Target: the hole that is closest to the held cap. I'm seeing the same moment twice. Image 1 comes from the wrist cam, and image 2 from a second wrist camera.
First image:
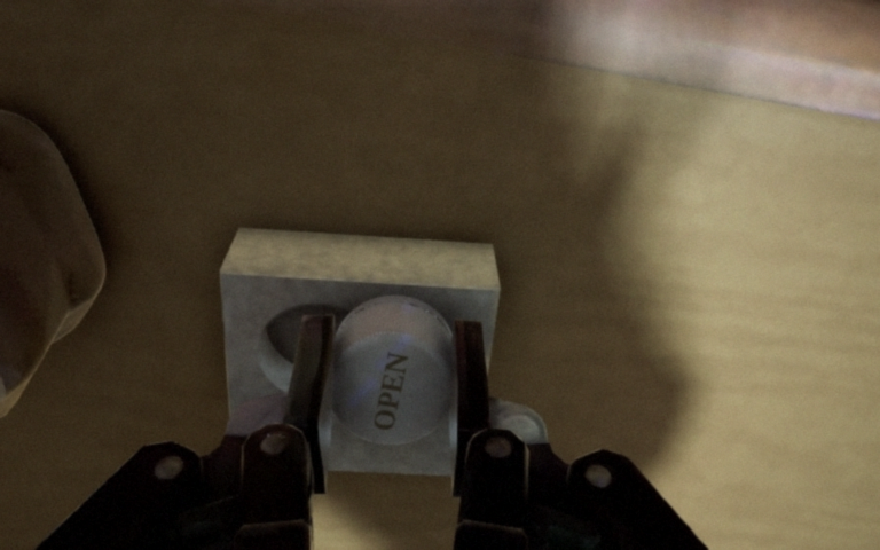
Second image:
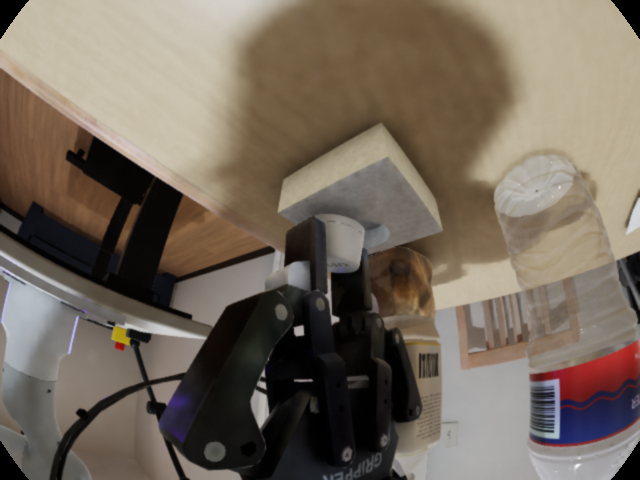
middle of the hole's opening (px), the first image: [318, 354]
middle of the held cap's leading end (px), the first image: [394, 350]
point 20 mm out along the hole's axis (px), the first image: [309, 403]
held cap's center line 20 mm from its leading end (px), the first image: [391, 388]
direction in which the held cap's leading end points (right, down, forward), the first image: [-0.02, -0.35, 0.94]
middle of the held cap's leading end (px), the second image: [335, 227]
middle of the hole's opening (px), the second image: [362, 235]
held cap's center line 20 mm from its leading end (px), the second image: [329, 262]
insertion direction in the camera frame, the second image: [0.05, -0.87, 0.49]
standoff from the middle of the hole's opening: 2.9 mm
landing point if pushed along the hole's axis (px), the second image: [335, 223]
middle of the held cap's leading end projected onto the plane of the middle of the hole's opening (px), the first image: [394, 344]

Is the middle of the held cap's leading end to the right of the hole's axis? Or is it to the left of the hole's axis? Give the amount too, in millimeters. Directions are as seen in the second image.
left, 15.0 mm

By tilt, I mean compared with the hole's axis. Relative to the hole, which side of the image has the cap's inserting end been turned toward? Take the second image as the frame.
Right

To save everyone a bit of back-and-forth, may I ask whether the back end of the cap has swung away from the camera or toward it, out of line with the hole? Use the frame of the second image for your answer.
Away

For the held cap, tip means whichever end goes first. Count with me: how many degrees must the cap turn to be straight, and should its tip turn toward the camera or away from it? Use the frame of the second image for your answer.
6 degrees, away from the camera.

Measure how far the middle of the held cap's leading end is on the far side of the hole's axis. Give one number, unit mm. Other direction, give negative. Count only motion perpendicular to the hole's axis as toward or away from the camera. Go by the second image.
-13.5

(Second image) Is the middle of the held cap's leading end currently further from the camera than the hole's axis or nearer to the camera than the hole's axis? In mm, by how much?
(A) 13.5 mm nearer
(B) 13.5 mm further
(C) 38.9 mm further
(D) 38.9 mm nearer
A
